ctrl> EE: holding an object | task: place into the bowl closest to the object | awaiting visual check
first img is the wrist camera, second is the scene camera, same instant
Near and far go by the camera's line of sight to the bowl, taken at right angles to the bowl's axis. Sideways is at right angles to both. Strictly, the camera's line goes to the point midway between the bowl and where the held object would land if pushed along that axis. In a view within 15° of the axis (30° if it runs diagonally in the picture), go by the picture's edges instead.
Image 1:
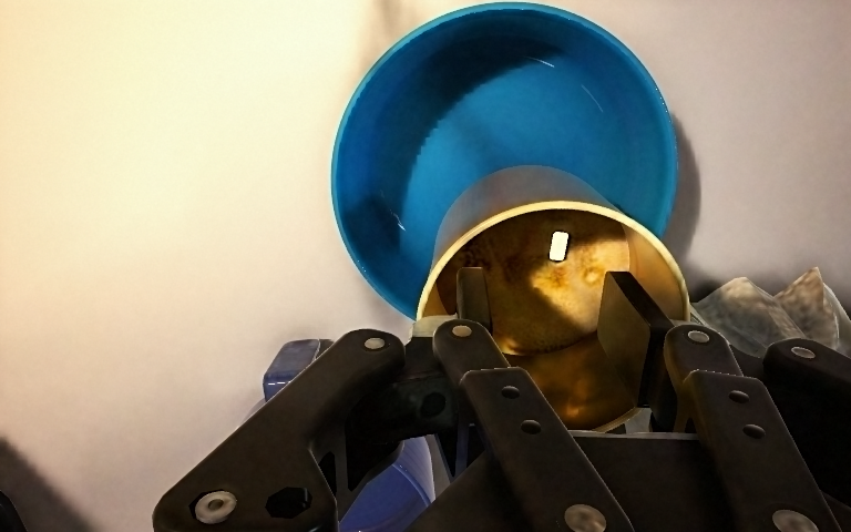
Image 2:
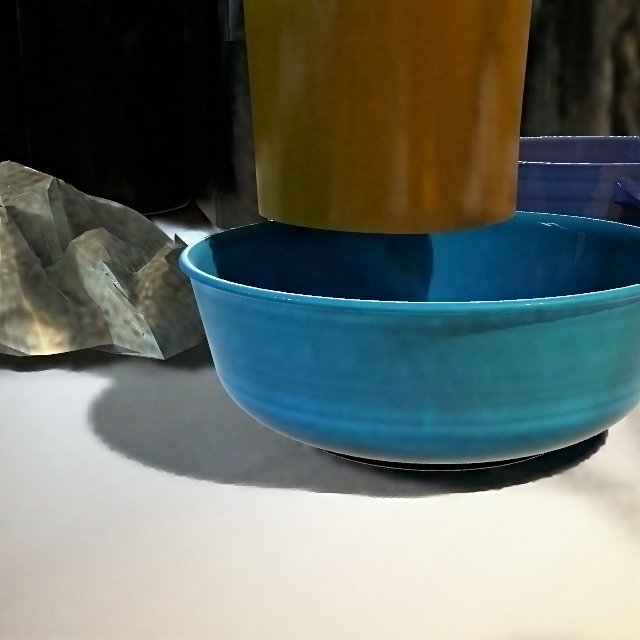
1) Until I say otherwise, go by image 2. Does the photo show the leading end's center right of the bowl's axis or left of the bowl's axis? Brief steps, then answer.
Leading end at (386, 215), bowl at (432, 246)
Gap along the axis ≈ 3.8 mm
Pushed straight in, it lands at (386, 230)
Its miss has a component of 45.9 px left
Scale that way ≈ 4.12 px/mm
Offset = 45.9 / 4.12 = 11.1 mm
So: Left
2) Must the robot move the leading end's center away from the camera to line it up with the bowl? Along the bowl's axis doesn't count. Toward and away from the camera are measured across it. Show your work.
Image 2: leading end at (386, 215), bowl at (432, 246)
Image 1: leading end at (525, 257), bowl at (501, 190)
Let g be the gap along the axis, d the offset away from image 2's camera, and s the offset to the right in image 2
s ≈ -11.1 mm
In image 2 it looks 7.6 mm out along the axis: 0.98 g + 0.18 d = 7.6
In image 1 it looks 24.7 mm out along the axis: 0.26 g + 0.87 d - 0.43 s = 24.7
Solving: g = 3.8 mm, d = 21.8 mm
So: No
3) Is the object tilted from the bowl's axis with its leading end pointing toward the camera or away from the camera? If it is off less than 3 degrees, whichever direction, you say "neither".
neither
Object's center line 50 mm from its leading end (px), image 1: (547, 326)
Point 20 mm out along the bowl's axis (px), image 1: (507, 206)
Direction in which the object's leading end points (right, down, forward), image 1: [0.04, -0.39, 0.92]
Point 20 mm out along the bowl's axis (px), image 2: (433, 160)
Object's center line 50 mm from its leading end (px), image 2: (386, 10)
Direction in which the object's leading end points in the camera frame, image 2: [0.01, 0.98, 0.22]
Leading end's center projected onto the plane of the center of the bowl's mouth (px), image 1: (524, 253)
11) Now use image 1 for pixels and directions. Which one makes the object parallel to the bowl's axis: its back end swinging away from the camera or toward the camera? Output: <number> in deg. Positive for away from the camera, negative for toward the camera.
-1
